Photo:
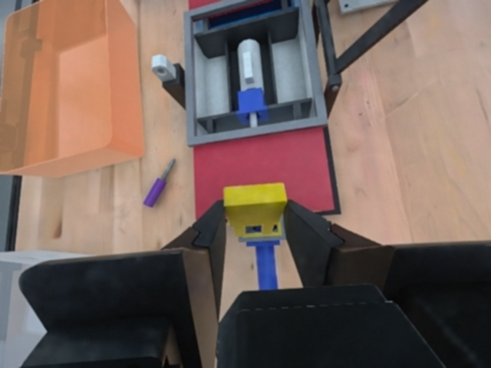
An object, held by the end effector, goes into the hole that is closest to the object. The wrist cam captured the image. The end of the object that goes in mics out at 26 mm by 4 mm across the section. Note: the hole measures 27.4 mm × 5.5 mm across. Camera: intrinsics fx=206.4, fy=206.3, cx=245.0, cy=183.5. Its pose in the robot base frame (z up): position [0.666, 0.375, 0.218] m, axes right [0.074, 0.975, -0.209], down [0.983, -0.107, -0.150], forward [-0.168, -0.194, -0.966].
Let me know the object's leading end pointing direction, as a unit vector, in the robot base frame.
[0.38, -0.20, -0.90]

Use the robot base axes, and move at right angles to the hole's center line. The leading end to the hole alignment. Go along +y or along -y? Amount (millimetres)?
2.3 mm +y

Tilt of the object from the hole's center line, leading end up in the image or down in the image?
Down

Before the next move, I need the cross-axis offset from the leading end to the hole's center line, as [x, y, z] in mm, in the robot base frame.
[-1.7, 2.3, 0.0]

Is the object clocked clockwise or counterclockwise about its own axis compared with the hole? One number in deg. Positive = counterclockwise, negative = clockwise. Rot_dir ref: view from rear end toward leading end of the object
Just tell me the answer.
3

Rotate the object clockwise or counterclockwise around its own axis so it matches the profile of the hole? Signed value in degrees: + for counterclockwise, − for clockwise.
-3

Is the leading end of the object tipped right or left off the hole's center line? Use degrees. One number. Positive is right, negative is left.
-10

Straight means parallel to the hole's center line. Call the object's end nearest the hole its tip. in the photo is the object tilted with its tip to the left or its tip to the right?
left

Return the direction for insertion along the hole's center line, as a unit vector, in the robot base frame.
[0.00, 0.00, -1.00]

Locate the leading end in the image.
(253, 234)

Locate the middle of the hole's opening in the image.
(261, 229)

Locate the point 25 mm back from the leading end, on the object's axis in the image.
(253, 221)

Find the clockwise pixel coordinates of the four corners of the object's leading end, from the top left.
(236, 234), (269, 231), (269, 234), (236, 237)

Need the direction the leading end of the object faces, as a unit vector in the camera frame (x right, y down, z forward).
[0.02, 0.53, 0.85]

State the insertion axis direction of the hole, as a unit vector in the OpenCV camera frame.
[0.21, 0.15, 0.97]

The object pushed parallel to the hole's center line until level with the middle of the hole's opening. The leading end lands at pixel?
(258, 231)
